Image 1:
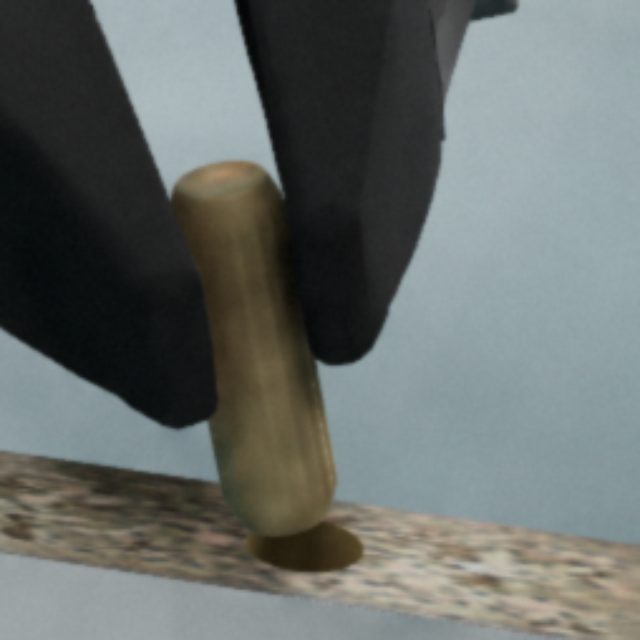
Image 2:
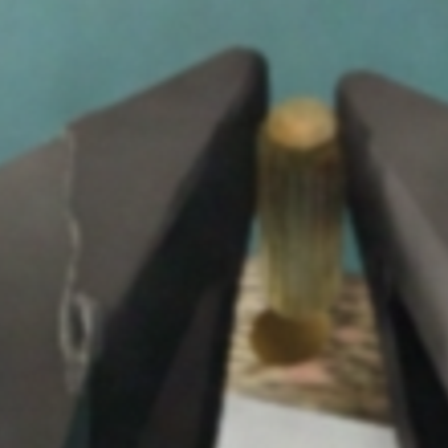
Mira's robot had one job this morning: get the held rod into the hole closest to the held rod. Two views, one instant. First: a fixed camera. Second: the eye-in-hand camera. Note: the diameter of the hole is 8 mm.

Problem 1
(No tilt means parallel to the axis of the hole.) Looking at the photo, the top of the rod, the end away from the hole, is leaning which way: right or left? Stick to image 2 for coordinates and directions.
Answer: right
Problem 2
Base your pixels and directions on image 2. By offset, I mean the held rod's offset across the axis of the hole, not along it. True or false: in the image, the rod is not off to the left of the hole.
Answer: True
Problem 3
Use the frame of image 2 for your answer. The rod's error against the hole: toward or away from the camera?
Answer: Away
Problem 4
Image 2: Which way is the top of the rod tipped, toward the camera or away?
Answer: toward
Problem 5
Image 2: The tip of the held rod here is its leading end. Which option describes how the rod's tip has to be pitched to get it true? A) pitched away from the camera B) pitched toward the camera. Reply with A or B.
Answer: B
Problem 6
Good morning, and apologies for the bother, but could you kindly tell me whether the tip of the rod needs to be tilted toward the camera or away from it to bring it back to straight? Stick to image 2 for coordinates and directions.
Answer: Toward
